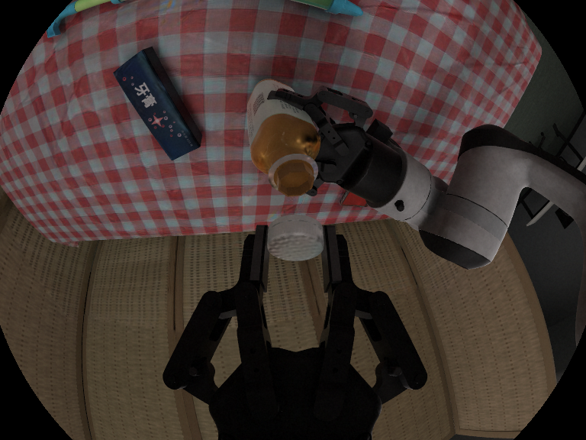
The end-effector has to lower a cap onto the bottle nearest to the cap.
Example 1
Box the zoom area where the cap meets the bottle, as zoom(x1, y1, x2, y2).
zoom(240, 130, 380, 270)
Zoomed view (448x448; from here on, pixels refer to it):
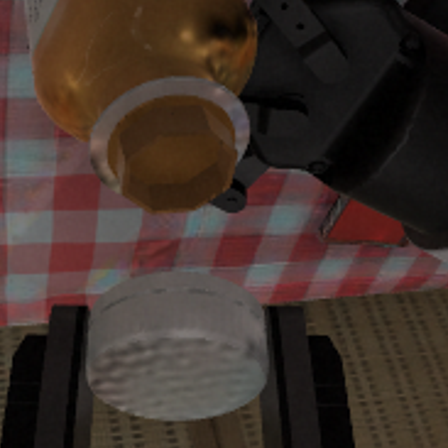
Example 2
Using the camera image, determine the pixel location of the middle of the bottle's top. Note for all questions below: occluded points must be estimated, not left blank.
(179, 174)
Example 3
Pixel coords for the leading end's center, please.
(176, 325)
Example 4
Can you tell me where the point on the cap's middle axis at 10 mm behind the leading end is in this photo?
(177, 368)
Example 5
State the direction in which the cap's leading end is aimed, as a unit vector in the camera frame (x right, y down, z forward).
[0.00, -0.80, 0.59]
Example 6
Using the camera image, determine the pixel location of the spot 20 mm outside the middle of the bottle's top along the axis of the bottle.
(197, 235)
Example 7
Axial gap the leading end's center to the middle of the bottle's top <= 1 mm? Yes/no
no
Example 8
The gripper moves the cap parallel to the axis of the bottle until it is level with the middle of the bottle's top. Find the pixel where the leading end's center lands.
(140, 170)
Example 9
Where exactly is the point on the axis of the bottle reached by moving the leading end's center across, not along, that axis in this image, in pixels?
(222, 326)
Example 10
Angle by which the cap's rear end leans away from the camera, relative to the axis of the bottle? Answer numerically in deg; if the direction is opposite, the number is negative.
-3
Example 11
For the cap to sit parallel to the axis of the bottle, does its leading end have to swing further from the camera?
no
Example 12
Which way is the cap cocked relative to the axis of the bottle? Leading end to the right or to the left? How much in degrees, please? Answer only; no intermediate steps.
right, 11°
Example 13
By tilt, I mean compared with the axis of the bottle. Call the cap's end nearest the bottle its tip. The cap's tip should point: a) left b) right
a
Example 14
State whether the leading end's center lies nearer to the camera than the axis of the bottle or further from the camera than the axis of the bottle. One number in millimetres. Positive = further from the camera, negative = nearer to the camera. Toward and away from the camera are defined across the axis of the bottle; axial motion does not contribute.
-5.0
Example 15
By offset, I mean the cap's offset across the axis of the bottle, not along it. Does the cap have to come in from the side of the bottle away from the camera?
No
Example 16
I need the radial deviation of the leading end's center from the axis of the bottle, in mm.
10.3 mm
